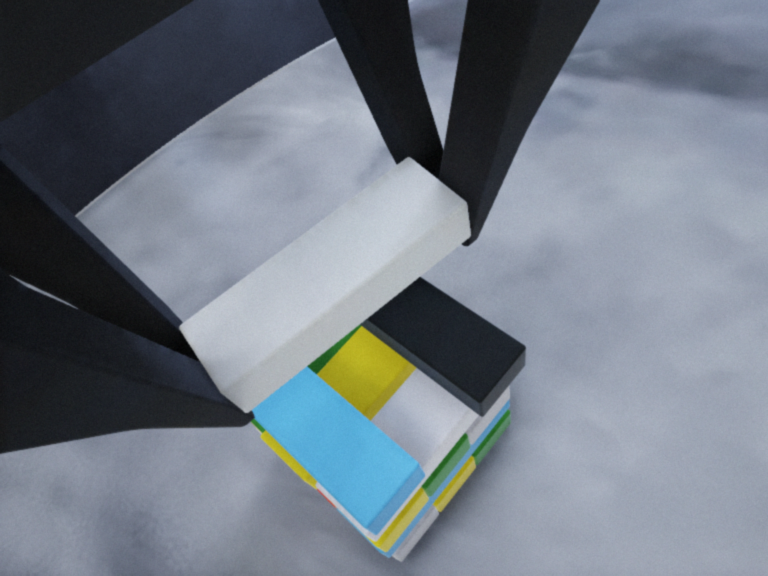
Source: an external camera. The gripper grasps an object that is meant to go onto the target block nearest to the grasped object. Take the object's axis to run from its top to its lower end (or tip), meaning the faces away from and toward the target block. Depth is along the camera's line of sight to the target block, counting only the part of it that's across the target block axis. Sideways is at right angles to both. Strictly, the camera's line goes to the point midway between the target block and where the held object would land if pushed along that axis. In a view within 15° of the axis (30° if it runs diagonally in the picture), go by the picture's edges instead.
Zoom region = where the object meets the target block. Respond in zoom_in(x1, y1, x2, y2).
zoom_in(120, 90, 520, 490)
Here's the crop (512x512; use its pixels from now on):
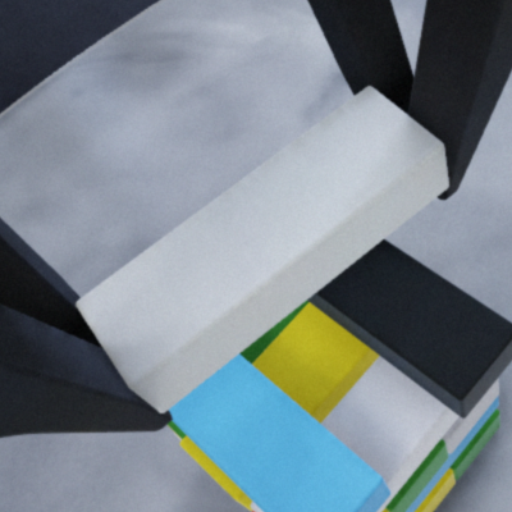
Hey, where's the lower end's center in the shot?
[280, 260]
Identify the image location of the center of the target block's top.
[307, 357]
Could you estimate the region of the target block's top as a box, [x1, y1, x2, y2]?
[245, 300, 370, 420]
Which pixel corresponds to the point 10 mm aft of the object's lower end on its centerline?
[260, 222]
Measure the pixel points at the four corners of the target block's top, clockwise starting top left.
[307, 300], [370, 348], [306, 420], [245, 366]
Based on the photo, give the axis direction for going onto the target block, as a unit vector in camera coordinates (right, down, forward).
[0.20, 0.51, 0.84]
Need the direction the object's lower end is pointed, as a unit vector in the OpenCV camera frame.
[0.20, 0.51, 0.84]
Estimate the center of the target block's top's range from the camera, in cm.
14.1 cm
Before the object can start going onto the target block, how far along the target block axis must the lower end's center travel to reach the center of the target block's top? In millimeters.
38.2 mm
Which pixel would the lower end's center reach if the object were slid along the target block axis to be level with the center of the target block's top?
[334, 361]
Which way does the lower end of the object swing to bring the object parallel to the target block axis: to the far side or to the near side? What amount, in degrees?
0°
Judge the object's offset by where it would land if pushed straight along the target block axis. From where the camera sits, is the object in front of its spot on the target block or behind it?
in front
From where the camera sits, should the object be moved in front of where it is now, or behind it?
behind
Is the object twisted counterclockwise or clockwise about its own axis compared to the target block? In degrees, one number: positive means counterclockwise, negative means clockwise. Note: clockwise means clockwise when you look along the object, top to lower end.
-9
